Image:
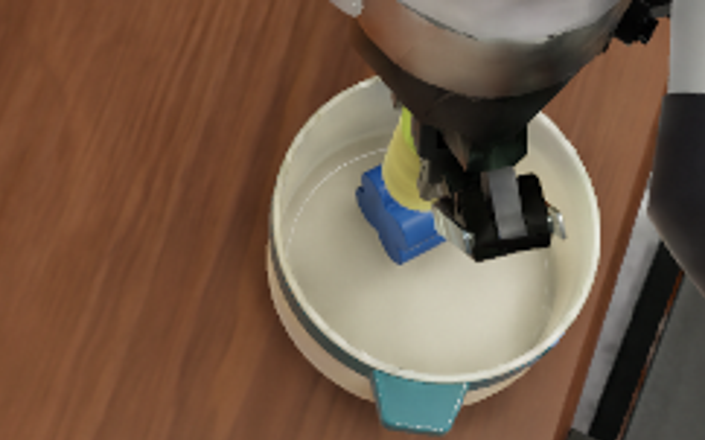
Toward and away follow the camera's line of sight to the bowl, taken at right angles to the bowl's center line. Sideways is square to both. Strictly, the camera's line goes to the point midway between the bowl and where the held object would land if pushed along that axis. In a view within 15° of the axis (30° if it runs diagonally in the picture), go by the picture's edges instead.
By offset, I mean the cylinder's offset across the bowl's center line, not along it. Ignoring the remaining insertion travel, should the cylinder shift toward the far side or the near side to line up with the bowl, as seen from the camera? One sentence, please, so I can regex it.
It should shift toward the near side.

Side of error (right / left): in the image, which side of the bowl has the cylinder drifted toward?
Left

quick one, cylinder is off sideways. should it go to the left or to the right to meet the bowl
to the right
